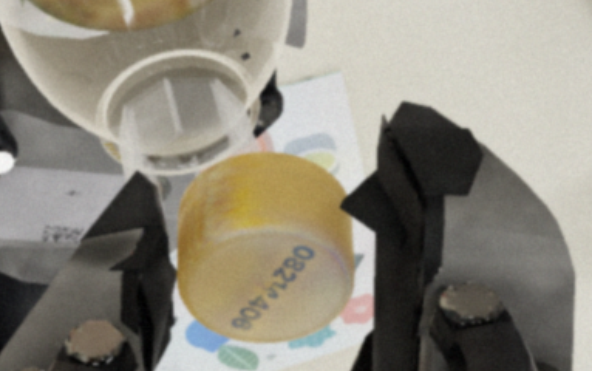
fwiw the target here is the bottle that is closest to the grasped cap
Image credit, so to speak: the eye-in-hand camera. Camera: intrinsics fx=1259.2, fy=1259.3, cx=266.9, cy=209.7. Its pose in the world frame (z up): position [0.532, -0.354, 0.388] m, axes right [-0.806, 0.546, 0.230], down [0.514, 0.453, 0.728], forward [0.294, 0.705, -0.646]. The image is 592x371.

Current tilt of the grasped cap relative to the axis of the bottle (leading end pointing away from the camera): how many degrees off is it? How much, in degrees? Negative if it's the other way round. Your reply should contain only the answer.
7
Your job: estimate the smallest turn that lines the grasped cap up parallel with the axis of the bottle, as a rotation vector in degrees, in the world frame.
[-11, -8, 0]
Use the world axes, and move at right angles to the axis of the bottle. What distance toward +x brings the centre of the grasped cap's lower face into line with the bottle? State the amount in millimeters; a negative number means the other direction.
8.8
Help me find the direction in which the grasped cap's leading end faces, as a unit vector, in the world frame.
[-0.13, 0.19, -0.97]
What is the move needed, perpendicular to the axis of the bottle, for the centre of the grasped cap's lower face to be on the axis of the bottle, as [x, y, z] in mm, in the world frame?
[8.8, -4.2, 0.0]
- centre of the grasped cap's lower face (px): (264, 214)
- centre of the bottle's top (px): (194, 177)
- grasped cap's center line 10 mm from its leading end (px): (265, 257)
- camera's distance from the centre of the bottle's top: 22.1 cm
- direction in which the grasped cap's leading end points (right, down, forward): [-0.01, -0.69, 0.72]
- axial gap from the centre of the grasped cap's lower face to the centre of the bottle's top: 12.6 mm
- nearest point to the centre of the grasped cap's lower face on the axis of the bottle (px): (209, 230)
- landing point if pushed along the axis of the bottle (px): (248, 162)
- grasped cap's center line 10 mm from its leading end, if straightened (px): (278, 259)
